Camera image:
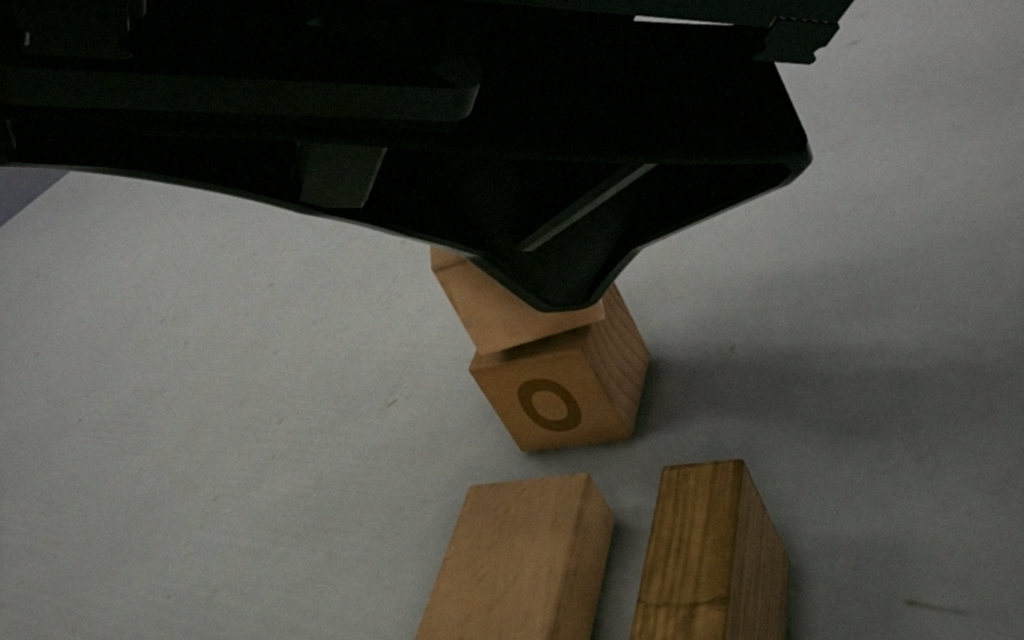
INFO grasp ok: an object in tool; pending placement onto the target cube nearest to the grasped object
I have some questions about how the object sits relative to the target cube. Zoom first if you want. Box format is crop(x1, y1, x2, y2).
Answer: crop(400, 180, 670, 450)
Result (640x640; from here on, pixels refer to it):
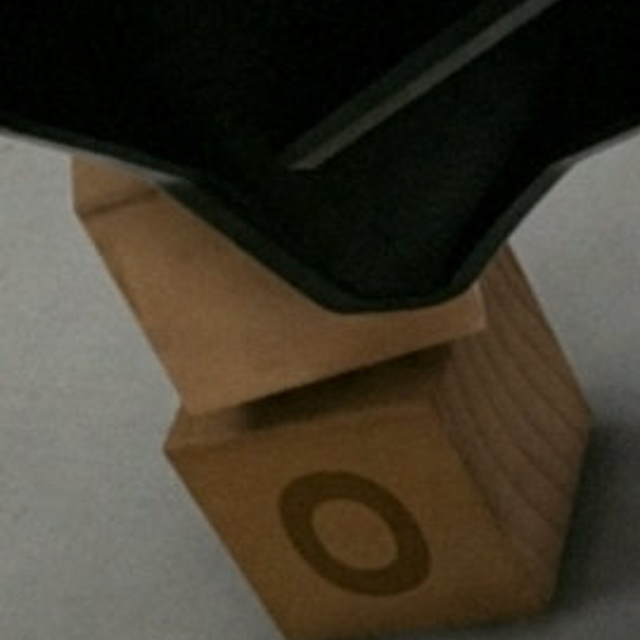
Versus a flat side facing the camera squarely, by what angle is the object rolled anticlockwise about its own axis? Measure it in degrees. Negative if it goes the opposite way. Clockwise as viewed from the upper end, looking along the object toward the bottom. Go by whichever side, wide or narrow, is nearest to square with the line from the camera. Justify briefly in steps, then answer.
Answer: Across its bottom, its midline runs from (180, 310) to (465, 222)
Square to the camera, that would run from (185, 330) to (457, 204)
So it's rolled about 11° clockwise
Answer: -11
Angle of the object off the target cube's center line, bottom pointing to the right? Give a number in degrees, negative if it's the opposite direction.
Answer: -3
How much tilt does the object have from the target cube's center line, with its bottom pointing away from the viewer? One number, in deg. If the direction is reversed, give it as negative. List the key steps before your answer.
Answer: Bottom at (321, 267)
10 mm back along its center line: (289, 198)
If it were straight, that would be at (277, 189)
The difference has a component of 11.2 px toward the viewer
At about 5.01 px/mm, that's 11.2 / 5.01 = 2.2 mm
Its upper end leans asin(2.2 / 10) = 13° that way, so its bottom points away from the viewer
Answer: 13
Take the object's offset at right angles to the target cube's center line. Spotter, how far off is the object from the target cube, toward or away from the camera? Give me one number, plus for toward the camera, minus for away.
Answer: -1.2 mm
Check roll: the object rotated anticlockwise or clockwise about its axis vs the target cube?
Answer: anticlockwise
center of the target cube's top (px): (326, 323)
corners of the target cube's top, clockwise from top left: (237, 255), (493, 199), (432, 403), (154, 451)
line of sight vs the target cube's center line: 58 degrees
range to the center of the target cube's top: 21.6 cm
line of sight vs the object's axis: 46 degrees
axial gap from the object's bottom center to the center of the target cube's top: 5.3 mm
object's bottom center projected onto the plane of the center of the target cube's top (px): (343, 306)
